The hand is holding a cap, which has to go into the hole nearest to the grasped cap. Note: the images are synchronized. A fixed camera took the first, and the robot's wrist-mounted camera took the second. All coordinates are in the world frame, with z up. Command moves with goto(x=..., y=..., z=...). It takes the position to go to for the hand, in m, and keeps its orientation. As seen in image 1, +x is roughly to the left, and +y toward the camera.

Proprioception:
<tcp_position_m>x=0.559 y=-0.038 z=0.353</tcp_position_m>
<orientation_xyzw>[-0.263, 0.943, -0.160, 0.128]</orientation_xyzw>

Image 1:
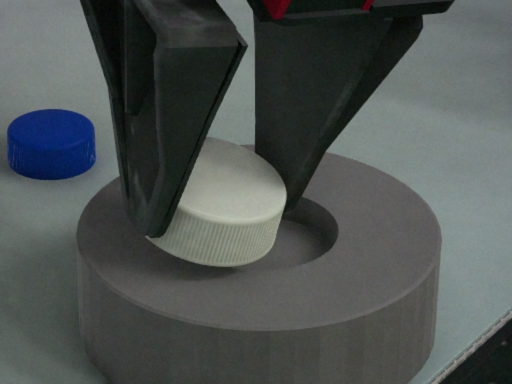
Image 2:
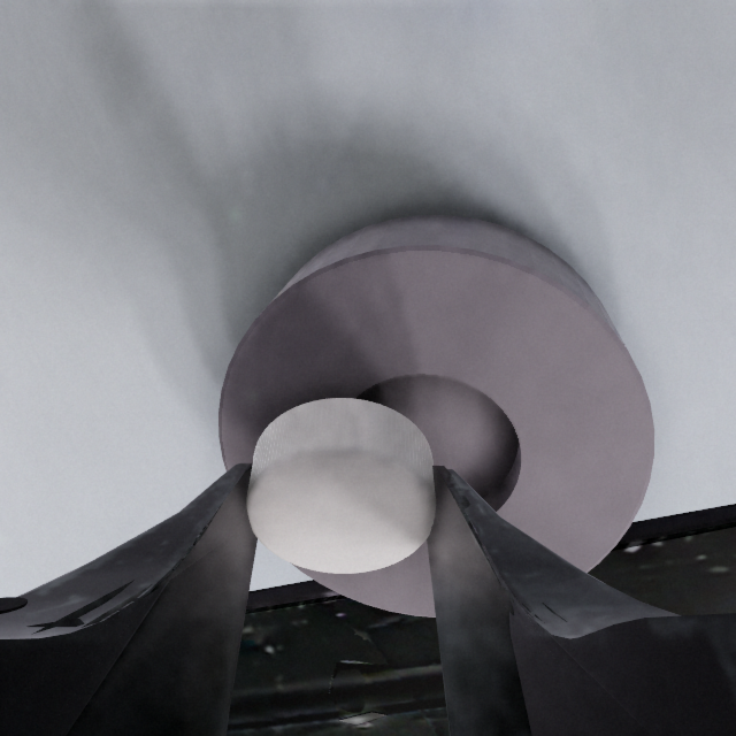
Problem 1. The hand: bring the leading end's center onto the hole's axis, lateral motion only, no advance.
goto(x=0.543, y=-0.048, z=0.353)
